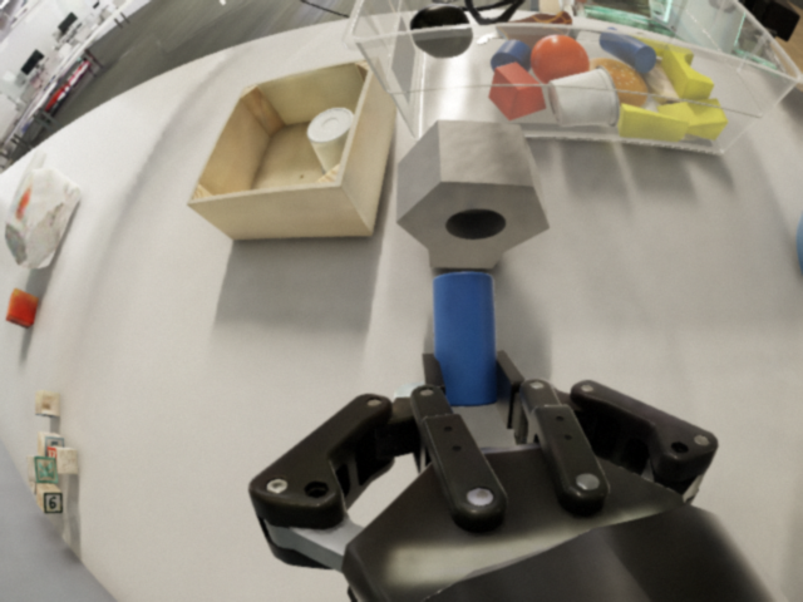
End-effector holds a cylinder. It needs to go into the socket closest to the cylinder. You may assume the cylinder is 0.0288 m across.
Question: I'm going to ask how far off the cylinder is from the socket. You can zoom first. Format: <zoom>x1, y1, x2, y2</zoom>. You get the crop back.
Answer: <zoom>380, 90, 710, 420</zoom>
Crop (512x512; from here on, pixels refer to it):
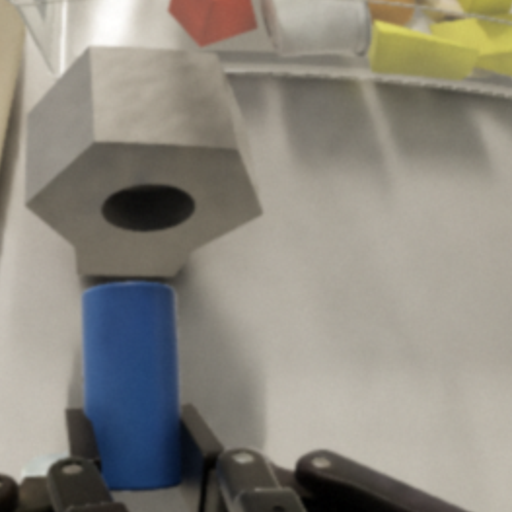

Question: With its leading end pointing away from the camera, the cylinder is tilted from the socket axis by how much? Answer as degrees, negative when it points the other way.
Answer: -9

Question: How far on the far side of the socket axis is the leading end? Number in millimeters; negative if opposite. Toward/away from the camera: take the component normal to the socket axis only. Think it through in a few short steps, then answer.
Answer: Leading end at (128, 292), socket at (148, 209)
Gap along the axis ≈ 29.3 mm
Pushed straight in, it lands at (124, 207)
Its miss has a component of 3.0 px nearer to the camera
Scale that way ≈ 1.54 px/mm
Offset = 3.0 / 1.54 = 1.9 mm
Final answer: -1.9

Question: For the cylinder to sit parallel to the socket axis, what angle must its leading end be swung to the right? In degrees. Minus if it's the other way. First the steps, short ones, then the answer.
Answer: Leading end at (128, 292)
50 mm back along its center line: (133, 460)
If it were straight, that would be at (132, 460)
The difference has a component of 0.1 px to the left
At about 3.49 px/mm, that's 0.1 / 3.49 = 0.0 mm
Its rear end leans asin(0.0 / 50) = 0° that way
Final answer: 0

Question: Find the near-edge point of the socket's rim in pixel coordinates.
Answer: (147, 184)

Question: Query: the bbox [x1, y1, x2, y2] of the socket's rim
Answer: [101, 184, 195, 231]

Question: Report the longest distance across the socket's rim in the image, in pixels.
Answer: 94

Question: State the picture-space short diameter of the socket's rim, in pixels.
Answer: 47

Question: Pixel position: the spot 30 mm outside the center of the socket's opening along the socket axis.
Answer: (154, 295)
